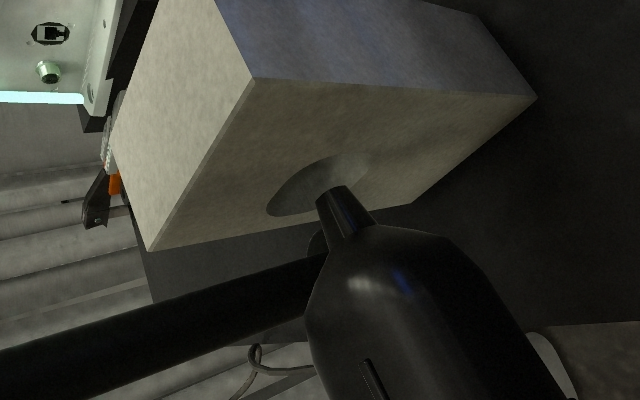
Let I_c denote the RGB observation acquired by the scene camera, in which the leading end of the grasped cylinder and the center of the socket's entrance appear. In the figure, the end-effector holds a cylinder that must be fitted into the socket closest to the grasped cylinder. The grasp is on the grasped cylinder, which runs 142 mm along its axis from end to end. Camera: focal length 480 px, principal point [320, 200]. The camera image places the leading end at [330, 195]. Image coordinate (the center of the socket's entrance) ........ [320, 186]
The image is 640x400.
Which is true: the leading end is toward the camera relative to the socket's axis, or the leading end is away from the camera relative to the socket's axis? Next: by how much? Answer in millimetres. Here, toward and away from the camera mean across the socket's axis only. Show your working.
Leading end at [330, 195], socket at [320, 186]
Gap along the axis ≈ 5.8 mm
Pushed straight in, it lands at [321, 177]
Its miss has a component of 6.9 px toward the camera
Scale that way ≈ 1.28 px/mm
Offset = 6.9 / 1.28 = 5.4 mm
Answer: Toward, 5.4 mm
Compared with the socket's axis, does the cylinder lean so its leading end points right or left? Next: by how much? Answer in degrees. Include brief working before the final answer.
Leading end at [330, 195]
50 mm back along its center line: [423, 367]
If it were straight, that would be at [420, 369]
The difference has a component of 3.6 px right
At about 4.14 px/mm, that's 3.6 / 4.14 = 0.9 mm
Its rear end leans asin(0.9 / 50) = 1° that way, so its leading end points left
Answer: Left, 1 degree
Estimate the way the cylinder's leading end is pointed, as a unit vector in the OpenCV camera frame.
[-0.44, -0.84, 0.32]
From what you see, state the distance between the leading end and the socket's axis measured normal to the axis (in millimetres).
5.6 mm
